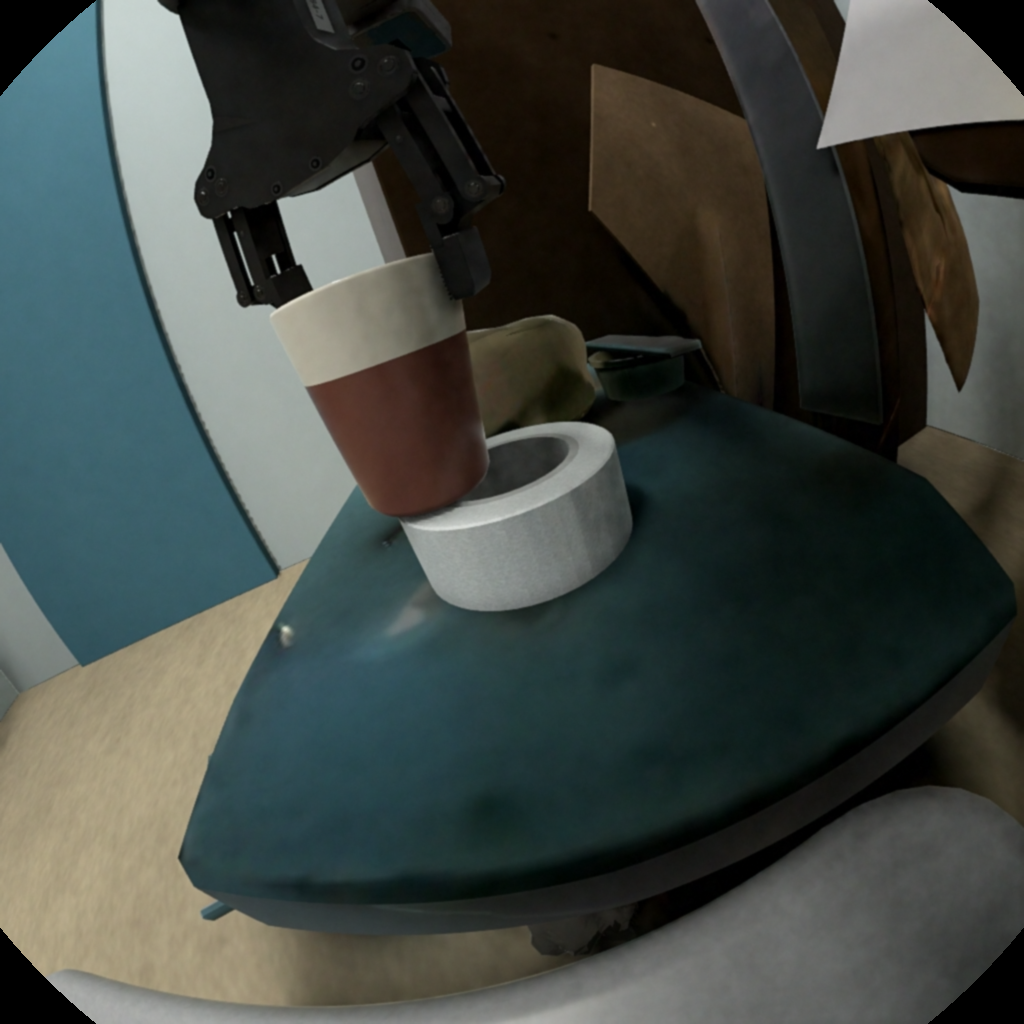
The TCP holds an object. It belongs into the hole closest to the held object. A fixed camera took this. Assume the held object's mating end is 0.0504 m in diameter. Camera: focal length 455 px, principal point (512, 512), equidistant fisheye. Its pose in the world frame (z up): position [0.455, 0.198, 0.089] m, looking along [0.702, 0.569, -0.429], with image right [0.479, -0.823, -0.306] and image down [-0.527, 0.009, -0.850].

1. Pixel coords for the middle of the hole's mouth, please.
(501, 465)
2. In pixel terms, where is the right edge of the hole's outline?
(565, 441)
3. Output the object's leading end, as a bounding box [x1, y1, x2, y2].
[374, 457, 488, 518]
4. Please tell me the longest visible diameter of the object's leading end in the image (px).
121
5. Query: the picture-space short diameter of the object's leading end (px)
47
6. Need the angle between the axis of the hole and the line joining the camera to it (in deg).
71
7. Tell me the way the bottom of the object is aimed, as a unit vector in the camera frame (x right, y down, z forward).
[0.25, 0.84, 0.48]
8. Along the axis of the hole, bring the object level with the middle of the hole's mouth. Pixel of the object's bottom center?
(434, 493)
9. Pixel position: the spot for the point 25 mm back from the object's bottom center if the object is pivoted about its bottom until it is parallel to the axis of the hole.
(404, 422)
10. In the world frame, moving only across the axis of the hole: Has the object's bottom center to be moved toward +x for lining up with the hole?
yes
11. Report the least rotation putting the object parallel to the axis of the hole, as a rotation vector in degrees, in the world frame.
[-4, 1, 0]
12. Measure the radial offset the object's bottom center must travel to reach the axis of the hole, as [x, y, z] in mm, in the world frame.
[19.3, -18.5, 0.0]
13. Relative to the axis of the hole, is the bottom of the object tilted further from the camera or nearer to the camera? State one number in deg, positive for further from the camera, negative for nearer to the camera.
4
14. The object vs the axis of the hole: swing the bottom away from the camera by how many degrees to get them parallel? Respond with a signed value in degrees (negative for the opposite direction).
-4
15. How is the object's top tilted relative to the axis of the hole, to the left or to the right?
right
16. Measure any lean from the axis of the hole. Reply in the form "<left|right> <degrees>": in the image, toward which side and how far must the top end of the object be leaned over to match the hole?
left 3
